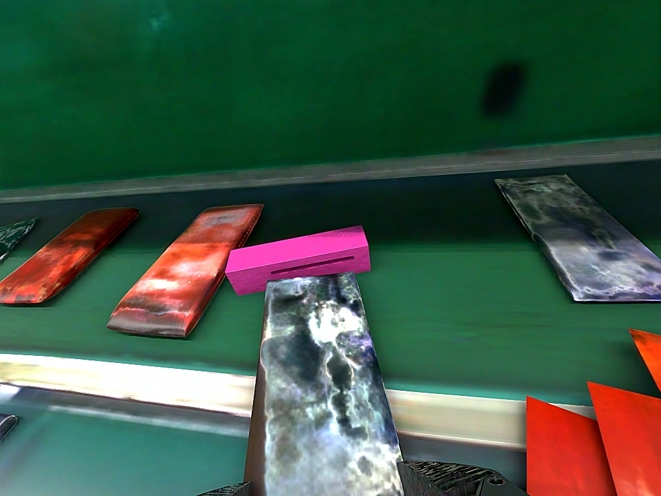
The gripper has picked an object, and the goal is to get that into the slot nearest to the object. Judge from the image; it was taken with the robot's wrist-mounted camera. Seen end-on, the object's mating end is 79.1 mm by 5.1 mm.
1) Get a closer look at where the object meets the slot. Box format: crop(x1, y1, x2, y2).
crop(70, 96, 470, 496)
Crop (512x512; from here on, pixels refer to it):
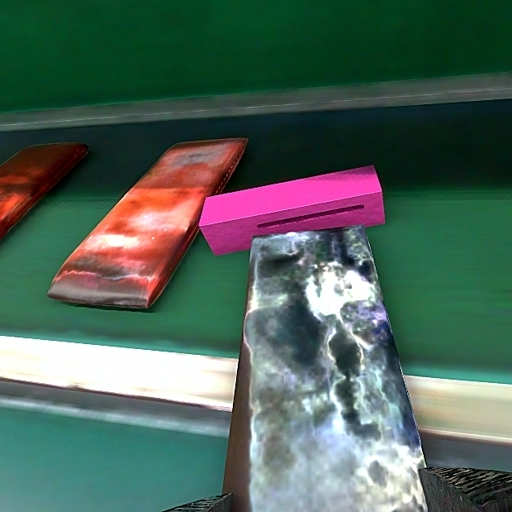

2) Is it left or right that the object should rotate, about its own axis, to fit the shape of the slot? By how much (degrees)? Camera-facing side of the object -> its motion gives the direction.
Left, 7°

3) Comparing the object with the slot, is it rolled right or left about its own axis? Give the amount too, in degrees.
Right, 7°

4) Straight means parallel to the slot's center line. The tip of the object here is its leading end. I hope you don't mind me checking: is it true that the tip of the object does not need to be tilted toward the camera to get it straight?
No

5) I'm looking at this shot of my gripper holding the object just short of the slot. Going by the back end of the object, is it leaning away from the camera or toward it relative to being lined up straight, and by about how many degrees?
Toward the camera, 3°

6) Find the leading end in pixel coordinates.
[308, 230]

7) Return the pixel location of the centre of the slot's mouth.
[310, 217]

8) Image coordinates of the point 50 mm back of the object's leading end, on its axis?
[312, 285]

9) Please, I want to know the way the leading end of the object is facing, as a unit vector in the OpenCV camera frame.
[-0.10, -0.58, 0.81]

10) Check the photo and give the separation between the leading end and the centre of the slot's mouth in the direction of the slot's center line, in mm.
12 mm

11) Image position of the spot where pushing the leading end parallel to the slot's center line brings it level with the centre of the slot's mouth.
[307, 219]

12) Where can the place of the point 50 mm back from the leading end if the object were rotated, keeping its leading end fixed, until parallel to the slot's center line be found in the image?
[312, 288]
